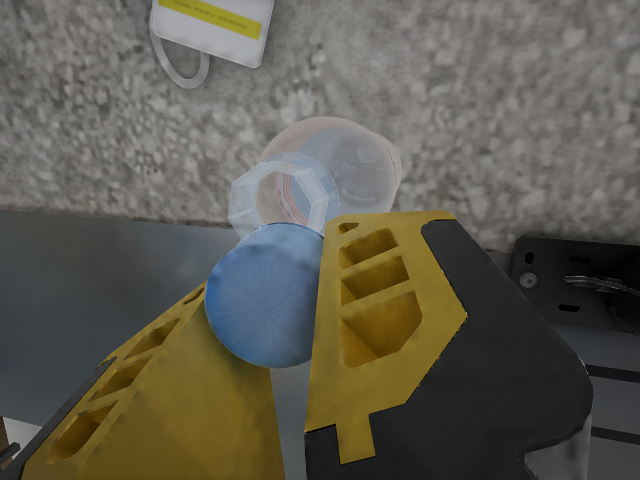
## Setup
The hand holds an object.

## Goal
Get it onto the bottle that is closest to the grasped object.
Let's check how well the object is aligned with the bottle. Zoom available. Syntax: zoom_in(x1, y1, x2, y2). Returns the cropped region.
zoom_in(160, 100, 480, 420)
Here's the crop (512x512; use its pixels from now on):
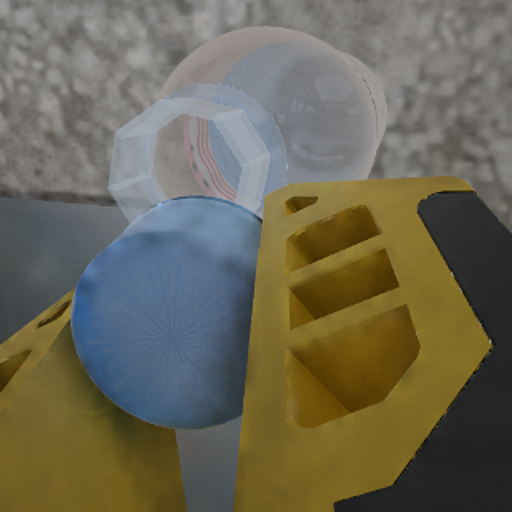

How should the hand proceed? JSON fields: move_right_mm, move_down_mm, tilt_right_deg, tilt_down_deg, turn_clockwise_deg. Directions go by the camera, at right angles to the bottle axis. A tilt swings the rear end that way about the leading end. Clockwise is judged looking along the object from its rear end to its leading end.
{"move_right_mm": -6.1, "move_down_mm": -17.6, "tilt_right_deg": -4, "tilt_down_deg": -3, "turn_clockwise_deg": 0}
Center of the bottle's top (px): x=177, y=178
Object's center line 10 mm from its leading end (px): x=189, y=311
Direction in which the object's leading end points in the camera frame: [0.16, -0.29, 0.94]
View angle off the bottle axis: 24°
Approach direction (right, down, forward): [0.23, -0.23, 0.94]
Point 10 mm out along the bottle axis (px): x=153, y=188
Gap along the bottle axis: 4 mm
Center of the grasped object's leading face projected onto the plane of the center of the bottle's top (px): x=212, y=277
